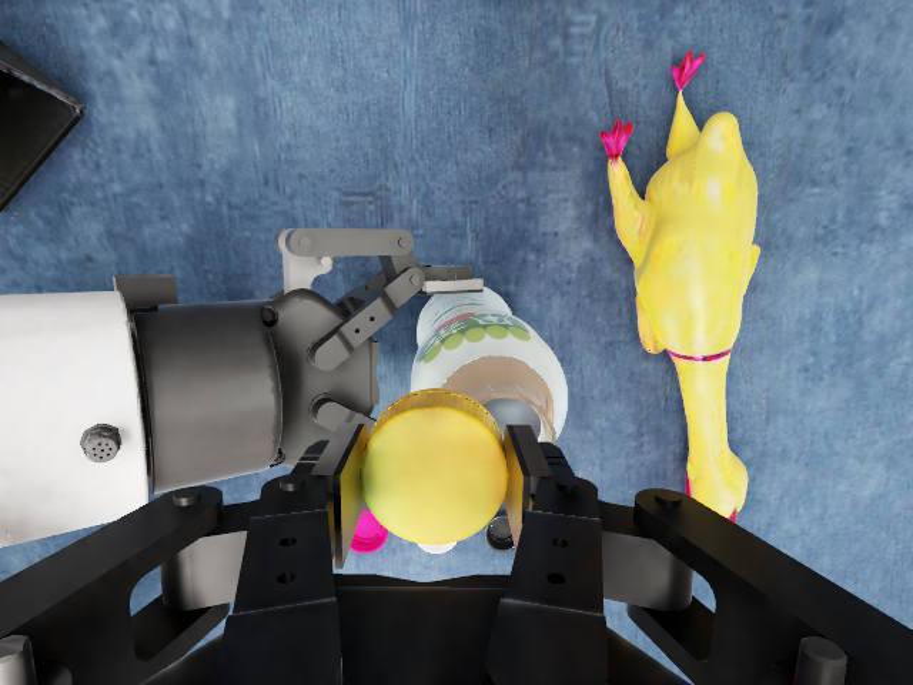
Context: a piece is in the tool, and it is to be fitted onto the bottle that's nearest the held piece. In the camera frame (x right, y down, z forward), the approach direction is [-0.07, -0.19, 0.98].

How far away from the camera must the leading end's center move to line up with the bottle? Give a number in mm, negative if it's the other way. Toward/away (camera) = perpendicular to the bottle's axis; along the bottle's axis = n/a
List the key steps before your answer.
Leading end at (436, 453), bottle at (504, 444)
Gap along the axis ≈ 15.2 mm
Pushed straight on, it lands at (434, 435)
Its miss has a component of 25.9 px toward the camera
Scale that way ≈ 2.99 px/mm
Offset = 25.9 / 2.99 = 8.7 mm
Answer: 8.7

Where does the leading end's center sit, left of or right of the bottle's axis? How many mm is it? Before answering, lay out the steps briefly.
Leading end at (436, 453), bottle at (504, 444)
Gap along the axis ≈ 15.2 mm
Pushed straight on, it lands at (434, 435)
Its miss has a component of 65.8 px left
Scale that way ≈ 3.17 px/mm
Offset = 65.8 / 3.17 = 20.8 mm
Answer: 20.8 mm left

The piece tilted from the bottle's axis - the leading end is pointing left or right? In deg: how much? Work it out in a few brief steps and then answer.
Leading end at (436, 453)
10 mm back along its center line: (434, 467)
If it were straight, that would be at (437, 468)
The difference has a component of 2.1 px left
At about 3.72 px/mm, that's 2.1 / 3.72 = 0.6 mm
Its tail end leans asin(0.6 / 10) = 3° that way, so its leading end points right
Answer: 3° right
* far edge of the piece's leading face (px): (451, 515)
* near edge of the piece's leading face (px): (419, 389)
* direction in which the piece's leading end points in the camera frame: [-0.01, -0.18, 0.98]
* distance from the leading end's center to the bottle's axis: 22.5 mm
